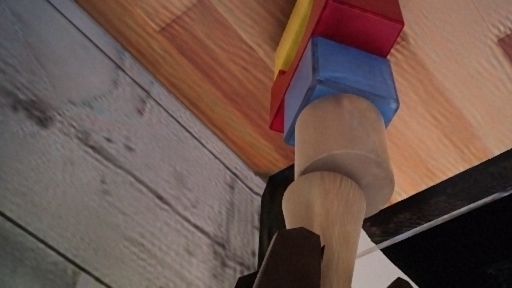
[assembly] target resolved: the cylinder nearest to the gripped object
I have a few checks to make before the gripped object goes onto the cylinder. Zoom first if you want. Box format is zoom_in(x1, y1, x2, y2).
zoom_in(210, 28, 470, 288)
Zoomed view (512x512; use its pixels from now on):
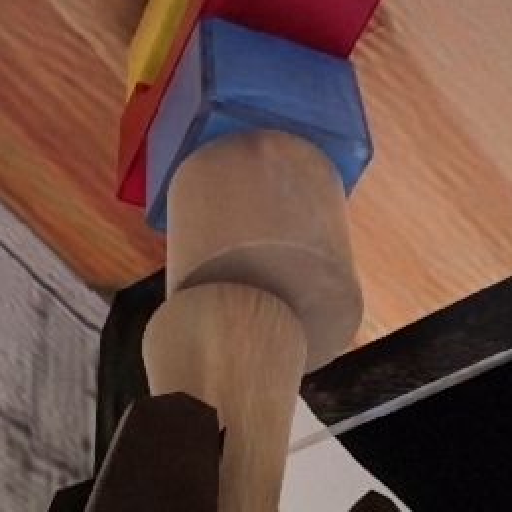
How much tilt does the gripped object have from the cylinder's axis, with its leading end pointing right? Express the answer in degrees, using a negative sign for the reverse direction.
1
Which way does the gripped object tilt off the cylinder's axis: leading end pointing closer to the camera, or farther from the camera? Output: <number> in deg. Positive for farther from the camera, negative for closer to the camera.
8
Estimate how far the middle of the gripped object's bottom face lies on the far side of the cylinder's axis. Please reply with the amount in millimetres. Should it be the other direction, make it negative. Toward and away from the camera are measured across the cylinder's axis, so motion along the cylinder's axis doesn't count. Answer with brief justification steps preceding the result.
Leading end at (223, 347), cylinder at (265, 317)
Gap along the axis ≈ 3.3 mm
Pushed straight on, it lands at (223, 332)
Its miss has a component of 12.2 px farther from the camera
Scale that way ≈ 4.78 px/mm
Offset = 12.2 / 4.78 = 2.6 mm
Answer: 2.6
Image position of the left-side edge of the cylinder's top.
(166, 323)
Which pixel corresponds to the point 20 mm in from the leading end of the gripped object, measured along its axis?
(224, 438)
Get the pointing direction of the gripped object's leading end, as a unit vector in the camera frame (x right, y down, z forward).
[0.09, -0.53, 0.85]
